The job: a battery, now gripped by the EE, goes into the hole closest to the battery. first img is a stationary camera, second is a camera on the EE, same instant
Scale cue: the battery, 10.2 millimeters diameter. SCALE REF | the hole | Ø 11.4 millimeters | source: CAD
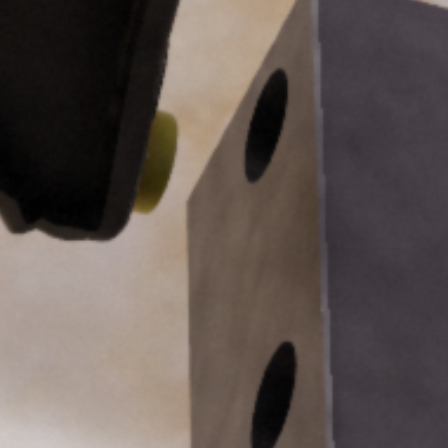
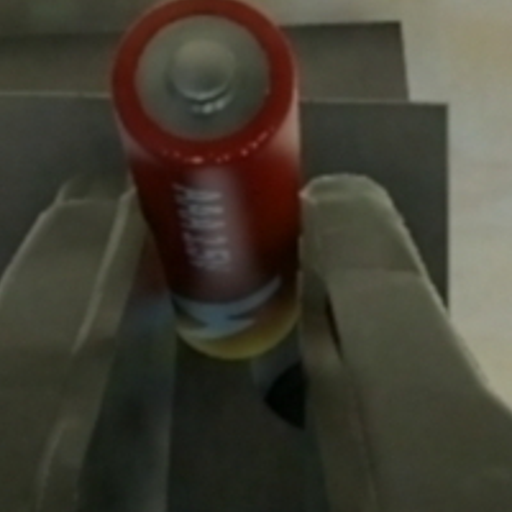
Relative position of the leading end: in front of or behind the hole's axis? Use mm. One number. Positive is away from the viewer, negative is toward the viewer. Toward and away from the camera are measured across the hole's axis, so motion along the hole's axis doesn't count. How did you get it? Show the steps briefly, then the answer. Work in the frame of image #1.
Image #1: leading end at (164, 165), hole at (265, 125)
Image #2: leading end at (234, 292), hole at (325, 358)
Let g be the gap along the axis, d the offset away from image #1's camera, and s the offset downward in image #1
s ≈ 6.3 mm
In image #1 it looks 8.4 mm out along the axis: 0.96 g + 0.27 d = 8.4
In image #2 it looks -6.6 mm across the axis (right is positive): 0.76 d - 0.64 s = -6.6
Solving: g = 9.7 mm, d = -3.4 mm
So: -3.4
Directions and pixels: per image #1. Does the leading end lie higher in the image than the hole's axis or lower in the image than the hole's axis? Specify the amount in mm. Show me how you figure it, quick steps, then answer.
Leading end at (164, 165), hole at (265, 125)
Gap along the axis ≈ 9.7 mm
Pushed straight in, it lands at (258, 191)
Its miss has a component of 65.0 px toward the bottom of the picture
Scale that way ≈ 10.39 px/mm
Offset = 65.0 / 10.39 = 6.3 mm
So: 6.3 mm lower
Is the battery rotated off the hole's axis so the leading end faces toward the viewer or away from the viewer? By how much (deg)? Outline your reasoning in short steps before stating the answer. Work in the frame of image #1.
Leading end at (164, 165)
10 mm back along its center line: (66, 139)
If it were straight, that would be at (66, 139)
The difference has a component of 0.2 px away from the viewer
At about 2.57 px/mm, that's 0.2 / 2.57 = 0.1 mm
Its back end leans asin(0.1 / 10) = 1° that way, so its leading end points toward the viewer
So: 1° toward
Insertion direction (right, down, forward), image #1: [0.94, 0.26, 0.23]
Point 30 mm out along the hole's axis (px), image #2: (323, 246)
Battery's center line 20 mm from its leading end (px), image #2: (221, 207)
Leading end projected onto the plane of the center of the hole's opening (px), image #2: (239, 325)
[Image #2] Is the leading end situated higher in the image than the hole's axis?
Yes
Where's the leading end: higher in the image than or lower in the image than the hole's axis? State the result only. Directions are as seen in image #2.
Higher
